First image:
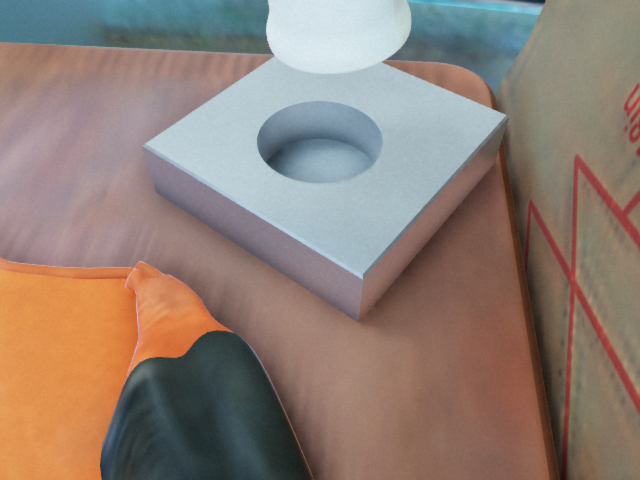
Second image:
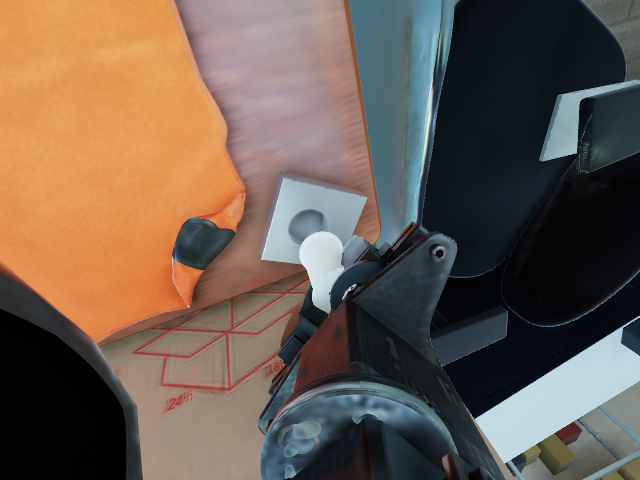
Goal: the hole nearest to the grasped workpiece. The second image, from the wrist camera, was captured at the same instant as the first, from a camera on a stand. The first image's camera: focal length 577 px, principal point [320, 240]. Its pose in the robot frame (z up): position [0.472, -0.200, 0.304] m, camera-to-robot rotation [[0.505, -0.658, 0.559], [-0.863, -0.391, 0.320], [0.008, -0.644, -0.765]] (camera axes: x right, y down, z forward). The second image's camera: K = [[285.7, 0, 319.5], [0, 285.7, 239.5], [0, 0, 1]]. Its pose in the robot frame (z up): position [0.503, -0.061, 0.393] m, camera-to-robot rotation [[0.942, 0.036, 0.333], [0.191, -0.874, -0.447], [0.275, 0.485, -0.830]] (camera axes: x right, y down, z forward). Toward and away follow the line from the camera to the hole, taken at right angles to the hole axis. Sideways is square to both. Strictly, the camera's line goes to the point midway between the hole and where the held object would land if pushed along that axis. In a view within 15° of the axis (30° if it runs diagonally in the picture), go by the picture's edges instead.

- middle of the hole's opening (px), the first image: [319, 139]
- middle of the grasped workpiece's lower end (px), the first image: [338, 32]
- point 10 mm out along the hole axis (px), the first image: [320, 104]
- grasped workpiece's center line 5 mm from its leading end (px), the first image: [336, 9]
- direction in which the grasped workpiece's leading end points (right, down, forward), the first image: [0.12, 0.62, 0.78]
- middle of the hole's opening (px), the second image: [308, 228]
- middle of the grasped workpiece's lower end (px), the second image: [320, 251]
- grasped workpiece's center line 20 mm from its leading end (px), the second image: [328, 266]
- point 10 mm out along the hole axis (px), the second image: [311, 234]
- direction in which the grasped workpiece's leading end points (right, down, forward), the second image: [-0.21, -0.40, 0.89]
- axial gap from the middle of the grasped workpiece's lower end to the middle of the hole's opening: 27 mm
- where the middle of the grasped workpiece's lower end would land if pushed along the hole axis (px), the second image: [310, 232]
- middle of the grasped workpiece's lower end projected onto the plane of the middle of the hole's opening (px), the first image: [335, 138]
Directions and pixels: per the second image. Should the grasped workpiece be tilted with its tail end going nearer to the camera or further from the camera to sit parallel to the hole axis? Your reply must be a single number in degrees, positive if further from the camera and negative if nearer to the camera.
7
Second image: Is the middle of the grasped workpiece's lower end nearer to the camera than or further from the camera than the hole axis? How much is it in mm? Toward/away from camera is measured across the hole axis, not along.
4 mm further
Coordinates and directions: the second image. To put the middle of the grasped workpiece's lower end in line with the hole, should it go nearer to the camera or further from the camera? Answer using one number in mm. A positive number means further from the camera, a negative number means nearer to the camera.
-4
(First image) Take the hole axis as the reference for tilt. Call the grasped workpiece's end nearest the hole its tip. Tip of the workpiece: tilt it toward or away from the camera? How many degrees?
Toward, 2°
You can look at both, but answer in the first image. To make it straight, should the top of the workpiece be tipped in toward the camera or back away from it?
It should be tipped 2 degrees back away from the camera.
